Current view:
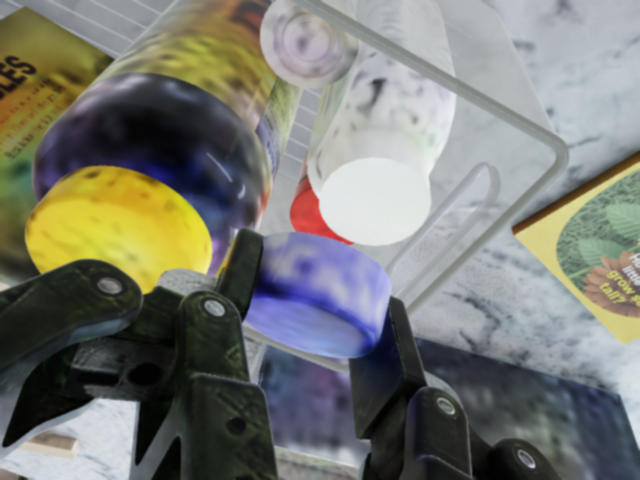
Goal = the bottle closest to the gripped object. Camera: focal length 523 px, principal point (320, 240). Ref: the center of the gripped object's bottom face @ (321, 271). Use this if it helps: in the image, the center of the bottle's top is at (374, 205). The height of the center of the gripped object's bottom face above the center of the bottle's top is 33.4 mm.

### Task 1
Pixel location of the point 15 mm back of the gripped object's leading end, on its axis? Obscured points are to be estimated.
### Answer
(305, 321)

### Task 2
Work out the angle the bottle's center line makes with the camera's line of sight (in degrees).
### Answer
38 degrees

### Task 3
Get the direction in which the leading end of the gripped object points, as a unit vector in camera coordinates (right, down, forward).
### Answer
[0.28, -0.83, 0.48]

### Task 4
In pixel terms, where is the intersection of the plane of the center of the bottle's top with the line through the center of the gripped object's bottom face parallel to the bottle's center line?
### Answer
(333, 198)

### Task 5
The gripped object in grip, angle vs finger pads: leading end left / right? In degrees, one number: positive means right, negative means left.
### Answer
0

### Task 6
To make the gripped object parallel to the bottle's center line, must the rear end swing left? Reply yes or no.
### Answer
no

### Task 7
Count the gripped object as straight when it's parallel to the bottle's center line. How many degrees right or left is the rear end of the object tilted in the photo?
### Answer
9° left.

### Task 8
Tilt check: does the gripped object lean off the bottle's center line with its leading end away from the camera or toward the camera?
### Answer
toward

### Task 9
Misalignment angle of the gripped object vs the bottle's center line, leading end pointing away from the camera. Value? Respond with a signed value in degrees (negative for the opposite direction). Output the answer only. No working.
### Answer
-18

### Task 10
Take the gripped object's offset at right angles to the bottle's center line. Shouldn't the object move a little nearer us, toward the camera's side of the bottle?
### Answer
No

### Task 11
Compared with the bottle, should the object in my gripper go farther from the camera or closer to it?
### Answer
It should go farther from the camera.
